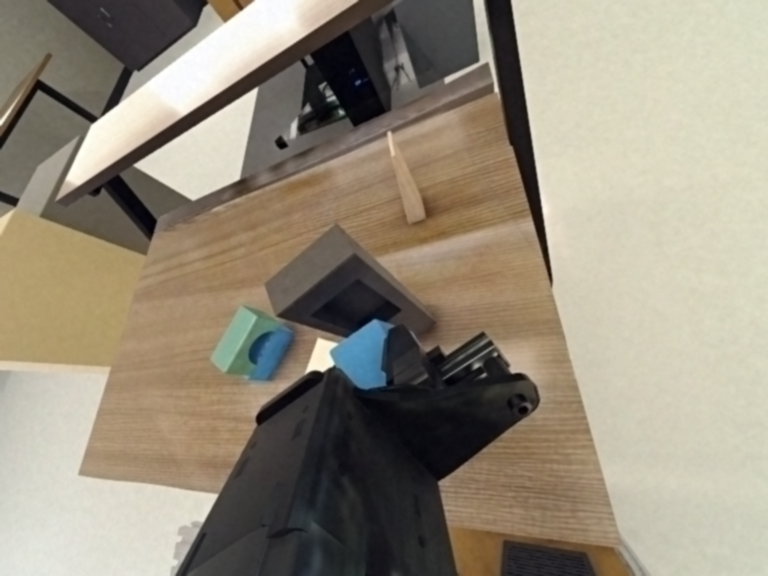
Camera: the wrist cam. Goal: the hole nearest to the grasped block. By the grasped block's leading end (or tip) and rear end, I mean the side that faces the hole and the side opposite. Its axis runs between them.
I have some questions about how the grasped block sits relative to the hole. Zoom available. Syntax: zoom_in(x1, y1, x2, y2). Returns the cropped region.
zoom_in(280, 220, 440, 380)
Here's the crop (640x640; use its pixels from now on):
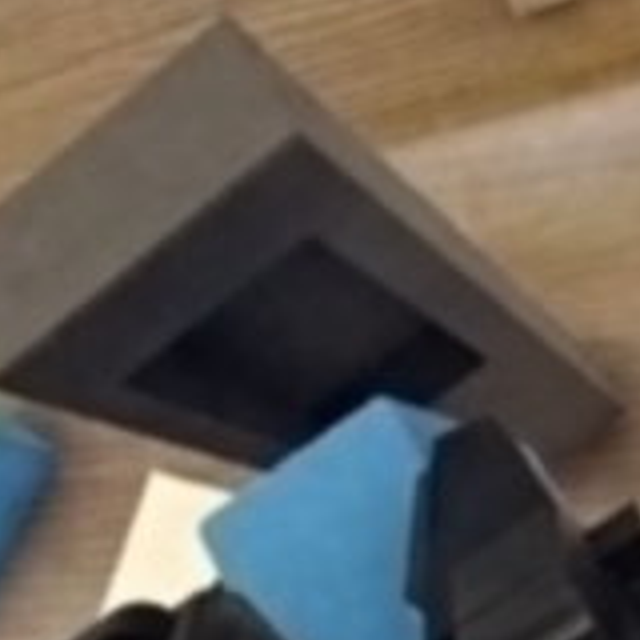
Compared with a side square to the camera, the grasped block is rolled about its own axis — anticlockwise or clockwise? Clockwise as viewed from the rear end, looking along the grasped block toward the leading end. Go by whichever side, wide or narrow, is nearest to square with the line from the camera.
anticlockwise
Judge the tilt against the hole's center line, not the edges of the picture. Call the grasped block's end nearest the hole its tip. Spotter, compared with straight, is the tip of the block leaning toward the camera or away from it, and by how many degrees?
Toward the camera, 6°
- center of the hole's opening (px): (331, 370)
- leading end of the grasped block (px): (385, 477)
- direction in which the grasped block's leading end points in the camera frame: [-0.48, -0.78, 0.40]
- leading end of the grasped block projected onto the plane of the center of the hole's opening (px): (328, 372)
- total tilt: 6°
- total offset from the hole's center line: 0.6 mm
